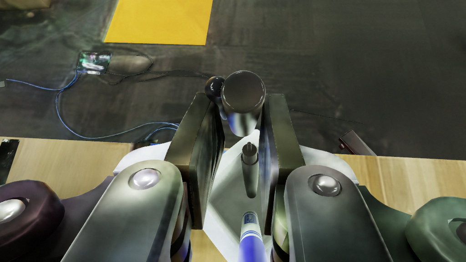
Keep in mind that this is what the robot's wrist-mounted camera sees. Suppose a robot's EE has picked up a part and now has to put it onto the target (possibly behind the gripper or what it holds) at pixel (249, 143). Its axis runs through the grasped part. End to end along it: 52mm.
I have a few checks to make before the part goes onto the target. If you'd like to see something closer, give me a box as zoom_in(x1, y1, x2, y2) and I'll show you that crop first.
zoom_in(200, 60, 300, 160)
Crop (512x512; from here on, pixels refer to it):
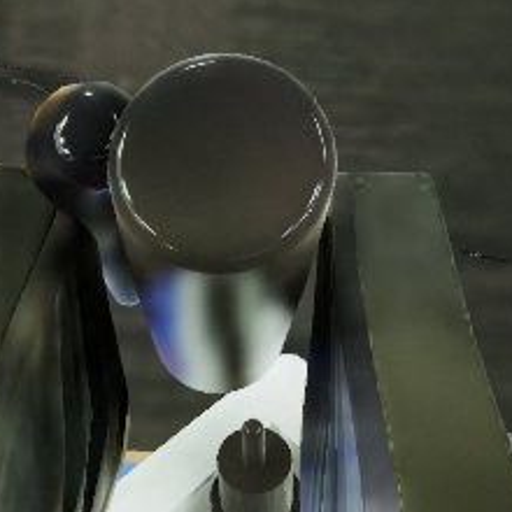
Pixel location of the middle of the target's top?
(253, 426)
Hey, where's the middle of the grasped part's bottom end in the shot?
(218, 328)
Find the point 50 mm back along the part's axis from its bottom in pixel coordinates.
(218, 165)
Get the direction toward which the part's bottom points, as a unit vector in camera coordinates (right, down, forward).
[0.04, 0.13, 0.99]
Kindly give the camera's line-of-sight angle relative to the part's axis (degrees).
9°
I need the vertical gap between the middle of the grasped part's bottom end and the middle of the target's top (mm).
25 mm
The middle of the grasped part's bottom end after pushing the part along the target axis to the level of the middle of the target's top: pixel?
(219, 411)
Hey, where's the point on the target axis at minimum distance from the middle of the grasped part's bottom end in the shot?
(258, 346)
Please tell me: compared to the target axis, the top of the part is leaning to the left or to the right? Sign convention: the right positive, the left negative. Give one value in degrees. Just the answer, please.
1
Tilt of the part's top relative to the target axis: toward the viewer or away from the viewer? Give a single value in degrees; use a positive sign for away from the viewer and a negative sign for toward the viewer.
-13
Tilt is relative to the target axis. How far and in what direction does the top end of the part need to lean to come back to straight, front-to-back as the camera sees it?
13° away from the camera
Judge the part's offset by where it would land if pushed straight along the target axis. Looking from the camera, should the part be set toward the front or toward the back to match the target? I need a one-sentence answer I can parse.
It should be set toward the front.
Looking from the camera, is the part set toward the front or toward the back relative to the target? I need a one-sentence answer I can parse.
It is set toward the back.
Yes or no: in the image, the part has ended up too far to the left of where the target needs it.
Yes
